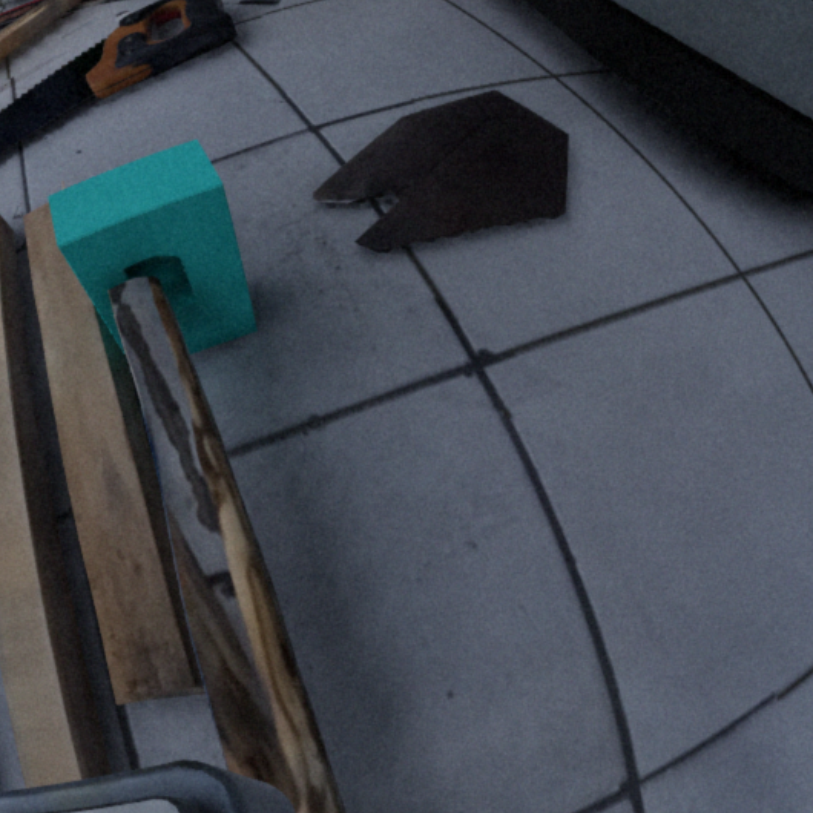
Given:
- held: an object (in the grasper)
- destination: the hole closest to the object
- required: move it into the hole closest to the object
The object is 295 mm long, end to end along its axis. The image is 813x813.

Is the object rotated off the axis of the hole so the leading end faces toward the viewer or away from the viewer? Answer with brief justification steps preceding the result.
Leading end at (141, 302)
50 mm back along its center line: (173, 402)
If it were straight, that would be at (171, 399)
The difference has a component of 3.6 px away from the viewer
At about 1.43 px/mm, that's 3.6 / 1.43 = 2.5 mm
Its back end leans asin(2.5 / 50) = 3° that way, so its leading end points toward the viewer
Answer: toward
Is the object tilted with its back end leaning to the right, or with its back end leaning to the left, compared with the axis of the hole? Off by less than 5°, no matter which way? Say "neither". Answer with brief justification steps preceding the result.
Leading end at (141, 302)
50 mm back along its center line: (173, 402)
If it were straight, that would be at (171, 399)
The difference has a component of 0.8 px to the right
At about 2.73 px/mm, that's 0.8 / 2.73 = 0.3 mm
Its back end leans asin(0.3 / 50) = 0° that way
Answer: neither
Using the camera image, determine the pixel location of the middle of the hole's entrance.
(160, 286)
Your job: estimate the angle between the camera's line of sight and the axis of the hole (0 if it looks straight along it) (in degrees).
47
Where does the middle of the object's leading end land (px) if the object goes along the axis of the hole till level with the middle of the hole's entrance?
(139, 294)
